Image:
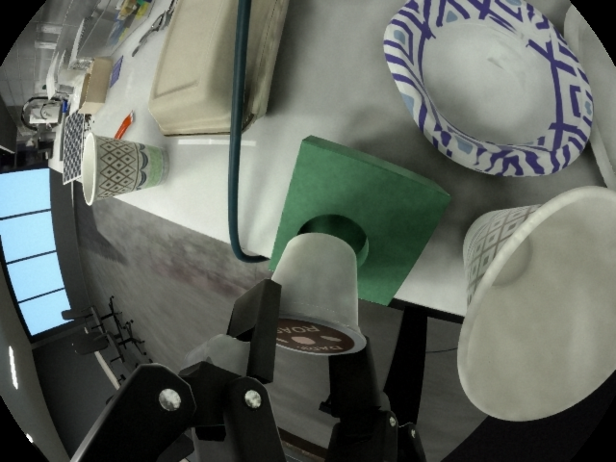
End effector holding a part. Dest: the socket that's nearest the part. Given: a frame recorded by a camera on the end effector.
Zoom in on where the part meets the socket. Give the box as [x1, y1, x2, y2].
[220, 200, 430, 410]
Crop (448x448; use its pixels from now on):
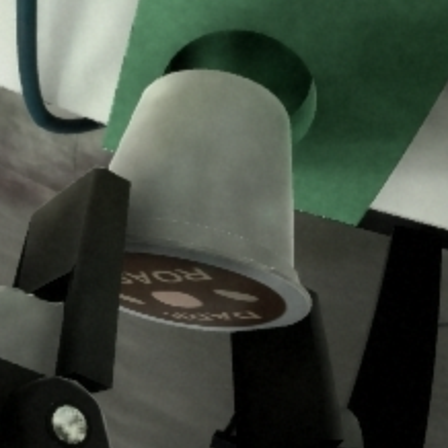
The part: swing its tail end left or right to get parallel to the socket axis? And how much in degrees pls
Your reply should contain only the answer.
Right, 1°
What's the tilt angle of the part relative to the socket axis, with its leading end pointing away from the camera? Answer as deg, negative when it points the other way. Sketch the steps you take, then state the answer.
Leading end at (213, 121)
30 mm back along its center line: (191, 233)
If it were straight, that would be at (196, 206)
The difference has a component of 33.2 px away from the camera
At about 3.44 px/mm, that's 33.2 / 3.44 = 9.7 mm
Its tail end leans asin(9.7 / 30) = 19° that way, so its leading end points toward the camera
So: -19
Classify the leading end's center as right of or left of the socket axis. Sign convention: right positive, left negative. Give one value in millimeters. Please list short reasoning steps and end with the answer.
Leading end at (213, 121), socket at (237, 102)
Gap along the axis ≈ 15.5 mm
Pushed straight in, it lands at (220, 89)
Its miss has a component of 19.2 px left
Scale that way ≈ 3.72 px/mm
Offset = 19.2 / 3.72 = 5.2 mm
So: -5.2
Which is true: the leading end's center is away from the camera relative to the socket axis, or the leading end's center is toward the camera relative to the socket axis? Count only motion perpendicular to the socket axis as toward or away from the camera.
Toward
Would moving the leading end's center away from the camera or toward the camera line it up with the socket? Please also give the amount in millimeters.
Away, 3.1 mm
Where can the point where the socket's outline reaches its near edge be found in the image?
(249, 30)
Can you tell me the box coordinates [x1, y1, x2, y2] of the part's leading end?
[138, 68, 290, 163]
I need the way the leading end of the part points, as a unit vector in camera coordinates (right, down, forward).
[0.18, -0.71, 0.68]
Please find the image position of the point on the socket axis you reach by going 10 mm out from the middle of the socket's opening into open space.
(234, 122)
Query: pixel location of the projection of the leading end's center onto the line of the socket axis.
(233, 135)
